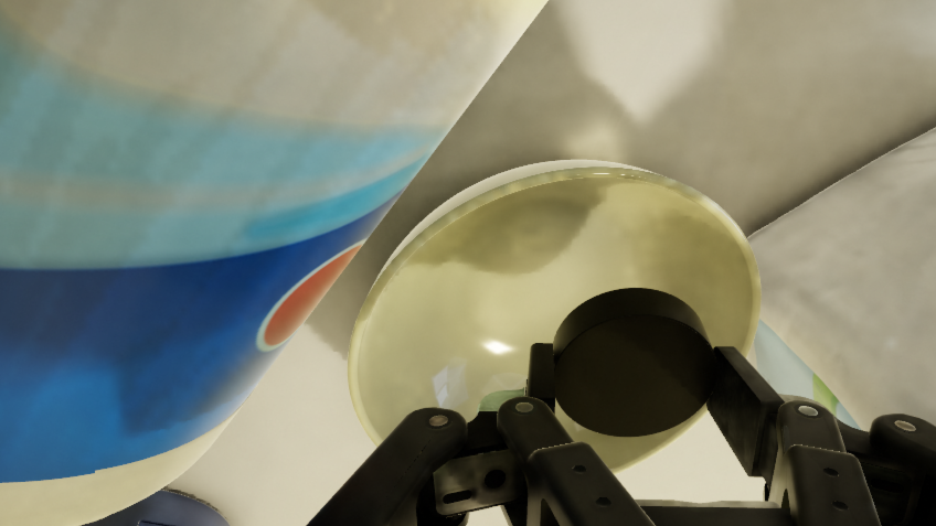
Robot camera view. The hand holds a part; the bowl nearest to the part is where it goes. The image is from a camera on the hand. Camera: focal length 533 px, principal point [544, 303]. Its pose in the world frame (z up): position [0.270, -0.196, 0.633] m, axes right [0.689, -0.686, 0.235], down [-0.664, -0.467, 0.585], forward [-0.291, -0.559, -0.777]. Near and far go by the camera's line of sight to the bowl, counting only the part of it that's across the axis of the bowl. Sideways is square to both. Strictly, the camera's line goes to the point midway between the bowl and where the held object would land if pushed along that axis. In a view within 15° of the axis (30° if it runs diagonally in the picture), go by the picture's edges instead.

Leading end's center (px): [628, 351]
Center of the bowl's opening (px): [567, 368]
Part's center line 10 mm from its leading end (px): [632, 372]
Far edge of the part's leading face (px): [648, 402]
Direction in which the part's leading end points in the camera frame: [0.00, -0.57, 0.82]
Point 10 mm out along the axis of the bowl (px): [576, 388]
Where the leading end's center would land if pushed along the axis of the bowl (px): [618, 333]
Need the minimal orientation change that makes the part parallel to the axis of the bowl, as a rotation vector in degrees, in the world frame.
[11, 8, 0]
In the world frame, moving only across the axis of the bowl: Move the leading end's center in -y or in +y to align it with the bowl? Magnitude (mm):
+y, 3.9 mm
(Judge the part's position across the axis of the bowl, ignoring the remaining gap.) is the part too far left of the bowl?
no
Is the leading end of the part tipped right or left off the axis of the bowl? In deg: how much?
Right, 11.9°
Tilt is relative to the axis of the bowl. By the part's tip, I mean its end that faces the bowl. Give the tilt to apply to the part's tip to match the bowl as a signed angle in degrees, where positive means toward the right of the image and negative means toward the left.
-11.9°
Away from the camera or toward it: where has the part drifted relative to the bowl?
Toward it
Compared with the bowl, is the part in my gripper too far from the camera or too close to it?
It's too close to the camera.
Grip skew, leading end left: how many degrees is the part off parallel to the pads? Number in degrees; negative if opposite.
-0.3
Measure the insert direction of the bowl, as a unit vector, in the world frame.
[0.00, 0.00, -1.00]
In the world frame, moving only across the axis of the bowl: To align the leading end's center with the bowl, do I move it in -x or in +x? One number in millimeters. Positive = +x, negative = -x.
-20.5
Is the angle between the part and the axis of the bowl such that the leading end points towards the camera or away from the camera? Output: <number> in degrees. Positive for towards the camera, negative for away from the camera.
-7.4
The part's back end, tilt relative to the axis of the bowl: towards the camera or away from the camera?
Towards
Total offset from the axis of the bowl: 20.9 mm
